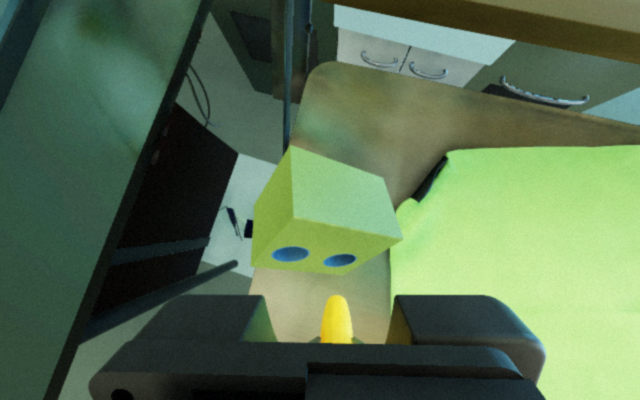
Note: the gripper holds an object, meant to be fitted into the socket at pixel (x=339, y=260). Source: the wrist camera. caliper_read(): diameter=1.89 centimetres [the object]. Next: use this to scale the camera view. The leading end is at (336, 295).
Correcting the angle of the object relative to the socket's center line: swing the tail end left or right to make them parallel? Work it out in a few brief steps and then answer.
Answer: Leading end at (336, 295)
20 mm back along its center line: (336, 331)
If it were straight, that would be at (341, 331)
The difference has a component of 5.7 px left
At about 1.72 px/mm, that's 5.7 / 1.72 = 3.3 mm
Its tail end leans asin(3.3 / 20) = 9° that way, so its leading end points right
Answer: Right

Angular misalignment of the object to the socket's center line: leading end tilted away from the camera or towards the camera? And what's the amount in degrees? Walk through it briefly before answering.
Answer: If it were straight, the object would be seen about 77° from end-on
It's seen about 91° from end-on
Its tail end leans 91 - 77 = 14° away from the camera, so its leading end points towards the camera
Answer: 14° towards

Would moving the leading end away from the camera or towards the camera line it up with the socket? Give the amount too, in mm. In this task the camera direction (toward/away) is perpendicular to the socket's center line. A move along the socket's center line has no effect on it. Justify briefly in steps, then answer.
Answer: Leading end at (336, 295), socket at (339, 260)
Gap along the axis ≈ 17.3 mm
Pushed straight in, it lands at (333, 267)
Its miss has a component of 6.1 px away from the camera
Scale that way ≈ 0.55 px/mm
Offset = 6.1 / 0.55 = 11.1 mm
Answer: 11.1 mm towards

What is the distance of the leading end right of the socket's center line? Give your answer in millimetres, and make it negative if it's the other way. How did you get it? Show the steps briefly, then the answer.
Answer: Leading end at (336, 295), socket at (339, 260)
Gap along the axis ≈ 17.3 mm
Pushed straight in, it lands at (333, 267)
Its miss has a component of 7.9 px left
Scale that way ≈ 1.56 px/mm
Offset = 7.9 / 1.56 = 5.1 mm
Answer: -5.1

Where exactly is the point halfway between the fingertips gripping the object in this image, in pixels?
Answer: (335, 343)

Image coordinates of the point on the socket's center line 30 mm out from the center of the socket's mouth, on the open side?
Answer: (348, 312)

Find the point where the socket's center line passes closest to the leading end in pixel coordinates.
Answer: (344, 289)

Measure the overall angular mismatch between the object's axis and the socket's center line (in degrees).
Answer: 17
